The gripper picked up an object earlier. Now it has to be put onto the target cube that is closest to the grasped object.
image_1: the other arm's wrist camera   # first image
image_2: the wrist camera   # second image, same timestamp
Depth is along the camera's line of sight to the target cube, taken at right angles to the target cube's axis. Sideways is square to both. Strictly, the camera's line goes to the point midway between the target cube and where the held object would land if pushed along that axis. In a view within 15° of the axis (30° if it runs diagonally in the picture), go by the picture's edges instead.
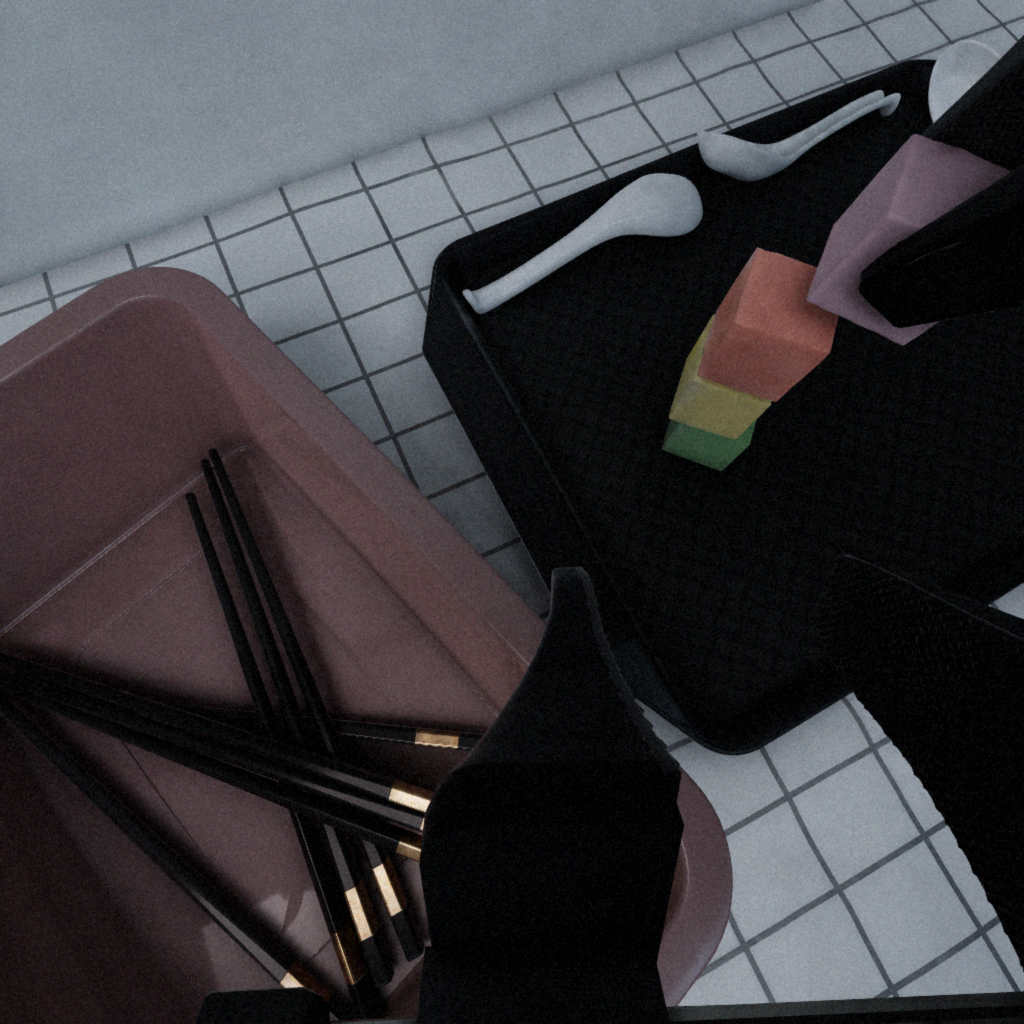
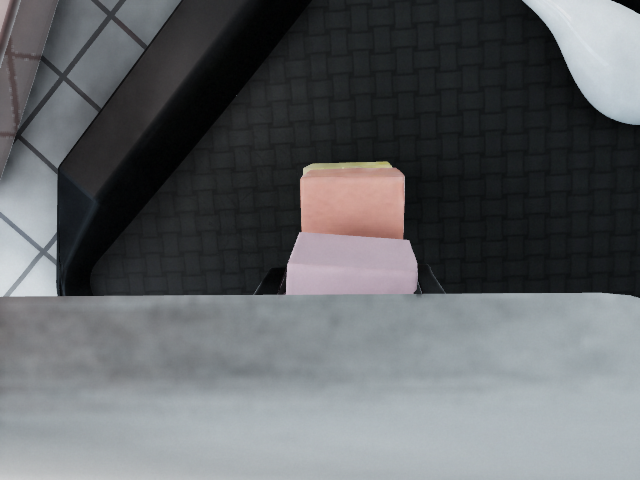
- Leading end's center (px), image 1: [866, 284]
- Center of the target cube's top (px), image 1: [792, 297]
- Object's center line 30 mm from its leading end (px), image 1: [950, 207]
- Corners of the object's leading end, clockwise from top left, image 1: [832, 224], [926, 268], [903, 347], [804, 300]
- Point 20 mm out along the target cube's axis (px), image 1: [827, 254]
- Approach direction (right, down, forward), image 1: [-0.03, 0.28, 0.96]
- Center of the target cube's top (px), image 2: [352, 227]
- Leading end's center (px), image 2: [350, 287]
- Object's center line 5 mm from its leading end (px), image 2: [349, 292]
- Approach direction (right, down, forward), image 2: [0.07, -0.19, 0.98]
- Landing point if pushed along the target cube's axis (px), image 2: [351, 275]
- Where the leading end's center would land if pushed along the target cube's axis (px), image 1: [837, 313]

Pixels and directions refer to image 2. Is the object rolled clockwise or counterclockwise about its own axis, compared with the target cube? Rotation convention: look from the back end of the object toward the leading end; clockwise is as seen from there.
Clockwise

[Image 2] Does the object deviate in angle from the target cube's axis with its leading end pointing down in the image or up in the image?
Up

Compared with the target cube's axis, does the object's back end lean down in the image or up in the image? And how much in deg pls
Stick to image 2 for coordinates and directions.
Down, 4 degrees

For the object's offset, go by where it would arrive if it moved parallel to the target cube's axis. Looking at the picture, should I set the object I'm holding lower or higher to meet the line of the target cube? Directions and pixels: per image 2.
higher

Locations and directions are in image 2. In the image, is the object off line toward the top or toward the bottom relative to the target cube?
Toward the bottom
